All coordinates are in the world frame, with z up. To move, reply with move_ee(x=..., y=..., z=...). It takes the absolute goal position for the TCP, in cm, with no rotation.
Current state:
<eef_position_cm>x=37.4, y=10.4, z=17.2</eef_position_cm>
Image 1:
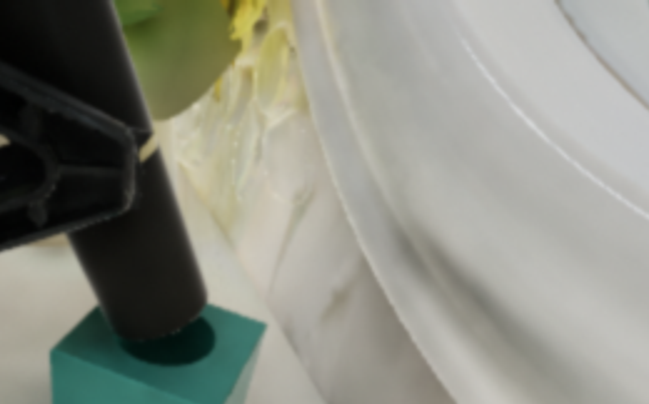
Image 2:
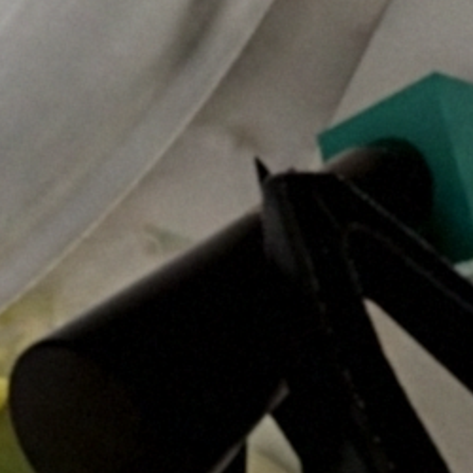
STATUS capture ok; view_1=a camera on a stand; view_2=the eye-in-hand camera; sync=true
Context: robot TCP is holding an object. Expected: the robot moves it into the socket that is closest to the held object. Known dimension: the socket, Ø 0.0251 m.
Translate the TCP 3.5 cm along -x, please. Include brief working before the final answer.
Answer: Now at x=37.4, y=10.4, z=17.2
Move by x=-3.5, y=0.0, z=0.0
x: 37.4 - 3.5 = 33.9
y: 10.4 + 0.0 = 10.4
z: 17.2 + 0.0 = 17.2
=> move_ee(x=33.9, y=10.4, z=17.2)
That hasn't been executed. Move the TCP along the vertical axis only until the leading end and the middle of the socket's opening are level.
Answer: move_ee(x=37.4, y=10.4, z=16.6)
